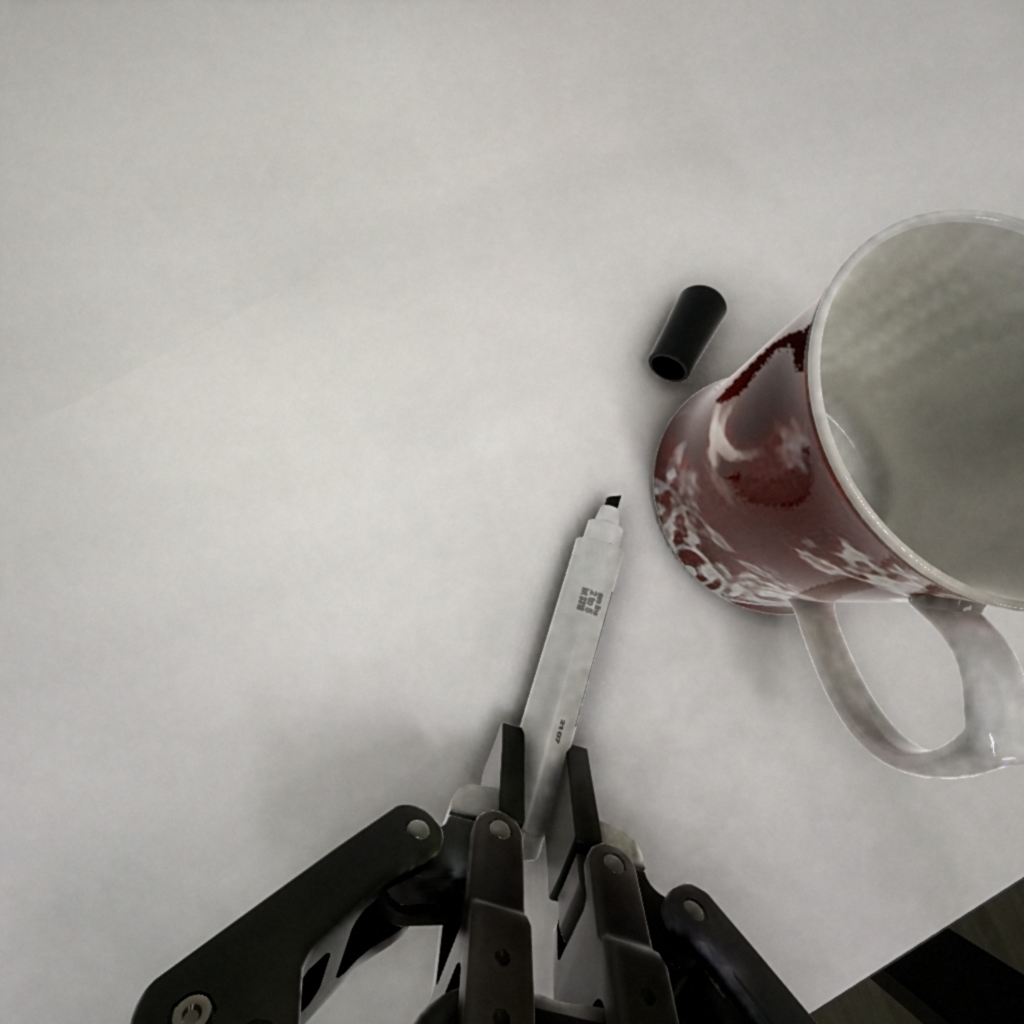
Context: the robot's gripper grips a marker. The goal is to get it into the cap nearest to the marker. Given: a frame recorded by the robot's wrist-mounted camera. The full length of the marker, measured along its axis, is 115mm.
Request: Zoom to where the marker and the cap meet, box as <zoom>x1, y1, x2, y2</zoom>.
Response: <zoom>480, 270, 830, 620</zoom>
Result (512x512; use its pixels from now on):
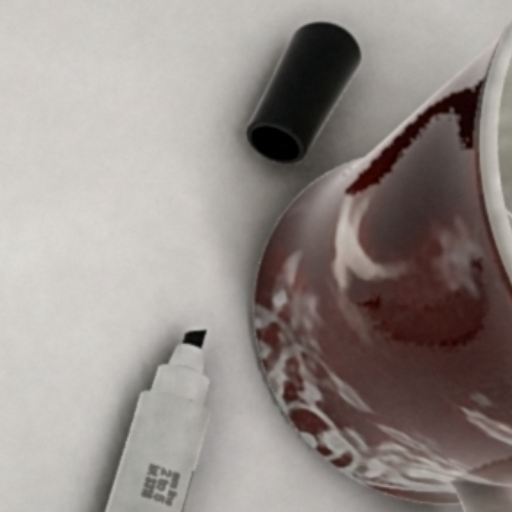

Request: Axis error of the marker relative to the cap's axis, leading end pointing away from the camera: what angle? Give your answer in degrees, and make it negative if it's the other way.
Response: 1

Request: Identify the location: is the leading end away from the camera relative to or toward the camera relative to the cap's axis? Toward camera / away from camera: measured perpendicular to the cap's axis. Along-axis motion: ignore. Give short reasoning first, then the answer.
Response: Leading end at (199, 328), cap at (275, 143)
Gap along the axis ≈ 54.7 mm
Pushed straight in, it lands at (297, 148)
Its miss has a component of 5.3 px toward the camera
Scale that way ≈ 2.27 px/mm
Offset = 5.3 / 2.27 = 2.3 mm
Final answer: Toward

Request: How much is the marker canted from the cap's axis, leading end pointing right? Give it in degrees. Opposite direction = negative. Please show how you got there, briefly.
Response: Leading end at (199, 328)
30 mm back along its center line: (165, 447)
If it were straight, that would be at (139, 436)
The difference has a component of 27.6 px right
At about 4.41 px/mm, that's 27.6 / 4.41 = 6.3 mm
Its rear end leans asin(6.3 / 30) = 12° that way, so its leading end points left
Final answer: -12
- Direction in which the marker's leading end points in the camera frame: [0.31, -0.92, 0.25]
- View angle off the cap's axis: 57°
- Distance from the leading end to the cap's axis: 6.1 mm
